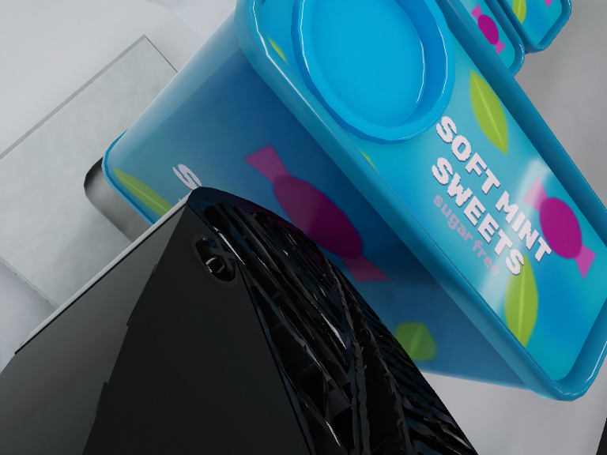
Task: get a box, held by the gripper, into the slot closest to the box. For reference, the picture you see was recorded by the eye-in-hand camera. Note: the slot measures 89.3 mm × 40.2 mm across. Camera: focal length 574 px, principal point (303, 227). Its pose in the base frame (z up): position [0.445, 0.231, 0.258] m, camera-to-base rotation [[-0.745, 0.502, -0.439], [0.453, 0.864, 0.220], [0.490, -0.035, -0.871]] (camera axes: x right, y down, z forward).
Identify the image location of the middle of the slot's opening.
(201, 234)
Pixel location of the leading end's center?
(235, 229)
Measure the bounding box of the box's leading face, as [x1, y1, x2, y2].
[87, 87, 353, 363]
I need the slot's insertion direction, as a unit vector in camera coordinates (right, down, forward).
[-0.49, 0.04, 0.87]
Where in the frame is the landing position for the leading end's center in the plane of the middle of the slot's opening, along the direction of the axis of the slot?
(188, 232)
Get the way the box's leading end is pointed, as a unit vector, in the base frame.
[0.04, 0.06, -1.00]
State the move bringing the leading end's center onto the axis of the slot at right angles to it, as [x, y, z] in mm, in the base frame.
[-4.1, 3.0, 0.0]
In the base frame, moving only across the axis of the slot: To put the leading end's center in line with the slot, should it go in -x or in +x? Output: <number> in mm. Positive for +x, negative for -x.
-4.1
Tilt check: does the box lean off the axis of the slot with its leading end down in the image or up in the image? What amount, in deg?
down, 4 deg
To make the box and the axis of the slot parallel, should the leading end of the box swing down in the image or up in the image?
up
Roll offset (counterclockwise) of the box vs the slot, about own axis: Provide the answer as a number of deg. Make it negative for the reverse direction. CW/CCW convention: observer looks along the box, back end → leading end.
-1
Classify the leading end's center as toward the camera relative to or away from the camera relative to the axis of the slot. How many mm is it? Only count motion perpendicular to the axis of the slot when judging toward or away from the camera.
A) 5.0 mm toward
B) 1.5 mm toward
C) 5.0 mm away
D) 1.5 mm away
A
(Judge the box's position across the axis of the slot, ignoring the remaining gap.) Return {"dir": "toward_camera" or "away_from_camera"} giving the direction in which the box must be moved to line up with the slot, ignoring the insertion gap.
{"dir": "away_from_camera"}
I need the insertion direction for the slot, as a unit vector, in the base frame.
[0.00, 0.00, -1.00]
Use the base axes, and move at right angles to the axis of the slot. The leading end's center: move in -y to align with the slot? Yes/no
no
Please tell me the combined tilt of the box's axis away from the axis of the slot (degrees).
4 deg
